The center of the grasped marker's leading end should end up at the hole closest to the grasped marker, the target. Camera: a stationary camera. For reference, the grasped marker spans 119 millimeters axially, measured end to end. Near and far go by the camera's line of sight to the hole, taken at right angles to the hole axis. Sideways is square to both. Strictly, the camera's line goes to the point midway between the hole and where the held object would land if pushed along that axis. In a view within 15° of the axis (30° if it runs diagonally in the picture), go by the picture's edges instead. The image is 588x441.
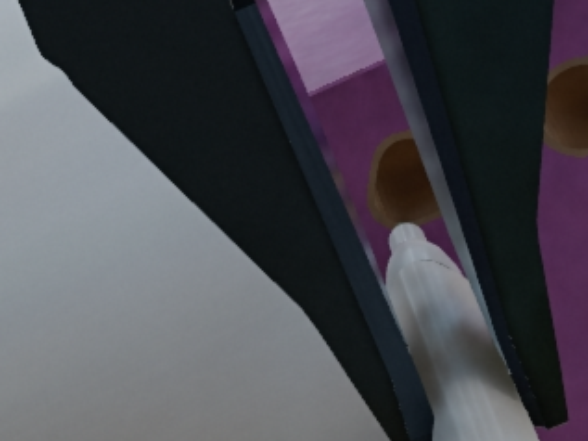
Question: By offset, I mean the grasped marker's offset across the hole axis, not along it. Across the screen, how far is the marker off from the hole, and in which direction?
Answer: 4 mm to the left
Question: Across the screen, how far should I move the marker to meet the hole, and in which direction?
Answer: 4 mm to the right
